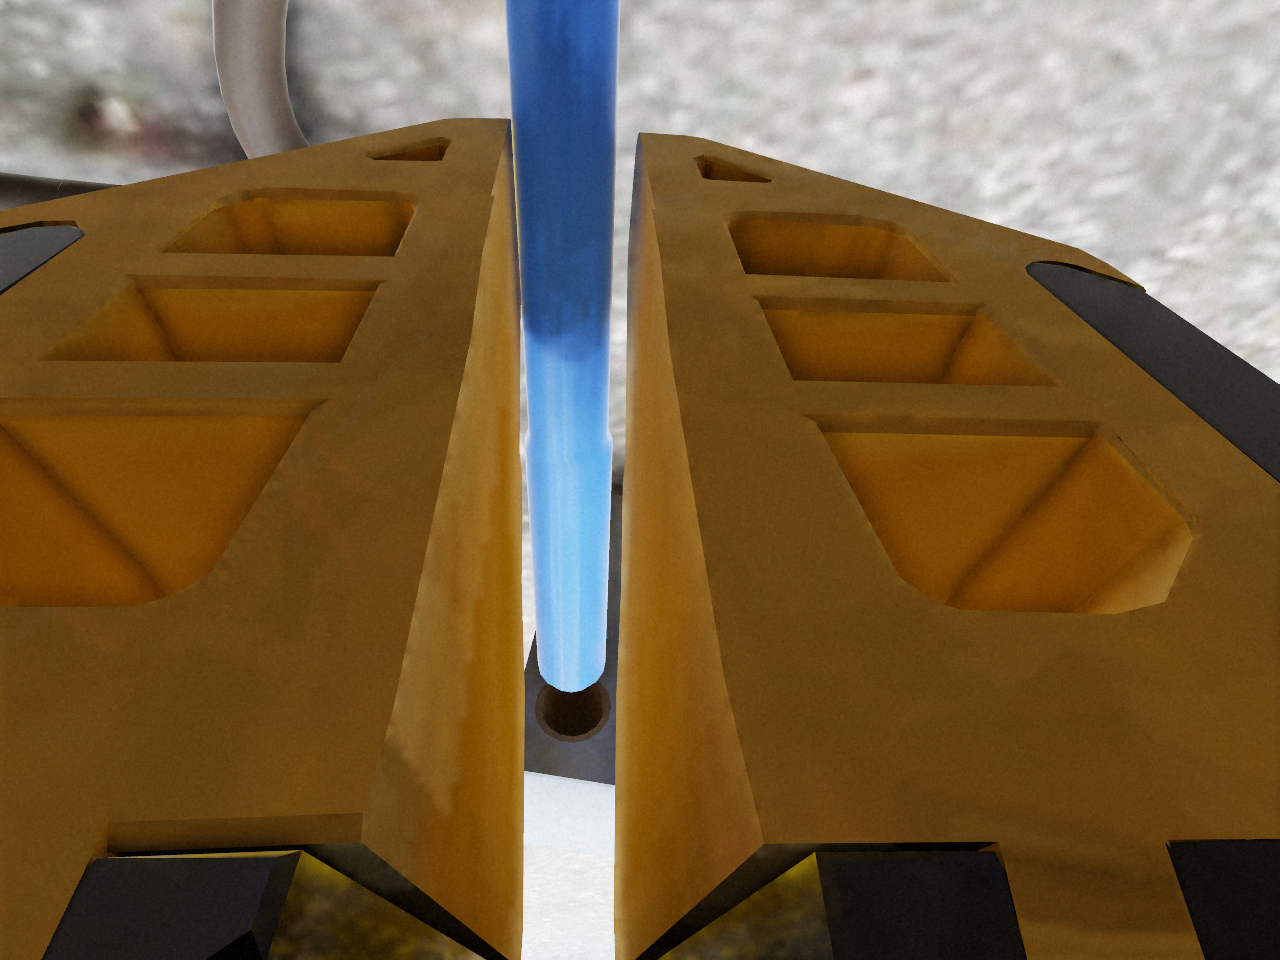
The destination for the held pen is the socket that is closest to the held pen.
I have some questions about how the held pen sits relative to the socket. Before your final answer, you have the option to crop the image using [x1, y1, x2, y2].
[430, 500, 800, 870]
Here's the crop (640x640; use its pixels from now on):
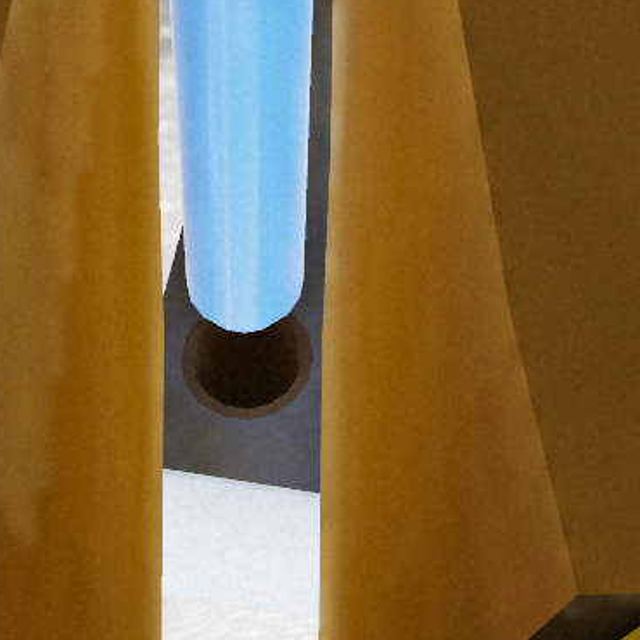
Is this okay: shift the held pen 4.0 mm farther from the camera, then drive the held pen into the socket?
No. Tilt the held pen's rear end 4 degrees closer to the camera, pivoting on its leading end. Then make that move, and slide it straight in.
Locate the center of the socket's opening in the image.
x=247, y=357
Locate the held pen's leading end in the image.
x=245, y=294
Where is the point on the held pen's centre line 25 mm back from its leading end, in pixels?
x=242, y=84
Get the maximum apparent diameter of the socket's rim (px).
110 px
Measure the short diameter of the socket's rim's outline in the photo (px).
98 px
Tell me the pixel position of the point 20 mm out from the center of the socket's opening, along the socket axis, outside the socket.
x=243, y=237
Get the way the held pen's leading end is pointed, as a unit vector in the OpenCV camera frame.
[-0.05, 0.73, 0.68]
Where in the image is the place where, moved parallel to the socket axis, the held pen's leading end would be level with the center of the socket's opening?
x=248, y=398
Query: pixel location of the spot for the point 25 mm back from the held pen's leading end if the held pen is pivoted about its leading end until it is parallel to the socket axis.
x=239, y=103
